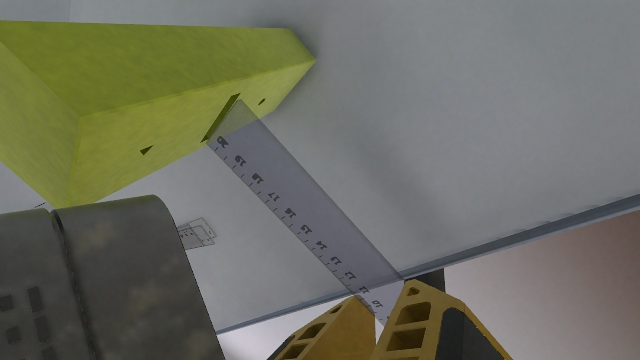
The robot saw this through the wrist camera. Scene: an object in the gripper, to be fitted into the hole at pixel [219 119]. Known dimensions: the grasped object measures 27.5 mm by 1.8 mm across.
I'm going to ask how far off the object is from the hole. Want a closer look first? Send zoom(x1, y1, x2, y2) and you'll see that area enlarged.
zoom(80, 0, 410, 330)
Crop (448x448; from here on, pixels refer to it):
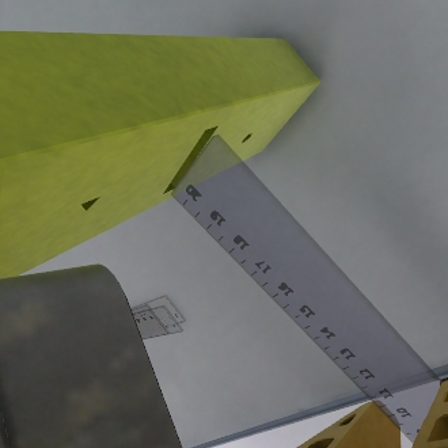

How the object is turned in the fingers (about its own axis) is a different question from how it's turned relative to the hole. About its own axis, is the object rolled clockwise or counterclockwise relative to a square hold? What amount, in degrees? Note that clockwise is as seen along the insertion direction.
0°

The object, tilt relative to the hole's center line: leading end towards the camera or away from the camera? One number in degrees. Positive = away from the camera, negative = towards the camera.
-1

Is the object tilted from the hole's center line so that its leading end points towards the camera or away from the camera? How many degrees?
1° towards

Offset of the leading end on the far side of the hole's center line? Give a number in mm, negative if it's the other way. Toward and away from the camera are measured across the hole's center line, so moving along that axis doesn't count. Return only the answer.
-12.3

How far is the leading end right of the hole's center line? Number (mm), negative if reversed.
-0.1

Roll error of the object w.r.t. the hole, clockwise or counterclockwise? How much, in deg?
1° clockwise

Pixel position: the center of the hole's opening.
(188, 162)

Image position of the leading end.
(192, 165)

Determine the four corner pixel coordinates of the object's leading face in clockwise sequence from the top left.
(213, 134), (217, 132), (174, 192), (170, 194)

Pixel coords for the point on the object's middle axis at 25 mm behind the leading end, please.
(253, 230)

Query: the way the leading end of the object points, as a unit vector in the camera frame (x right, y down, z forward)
[-0.66, -0.73, -0.17]

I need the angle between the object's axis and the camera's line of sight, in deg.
76

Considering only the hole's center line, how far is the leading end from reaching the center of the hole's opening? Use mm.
4.8 mm

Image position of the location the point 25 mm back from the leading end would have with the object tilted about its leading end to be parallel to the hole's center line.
(253, 230)

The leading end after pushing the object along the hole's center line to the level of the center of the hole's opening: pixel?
(179, 152)

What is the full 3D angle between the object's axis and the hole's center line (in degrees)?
1
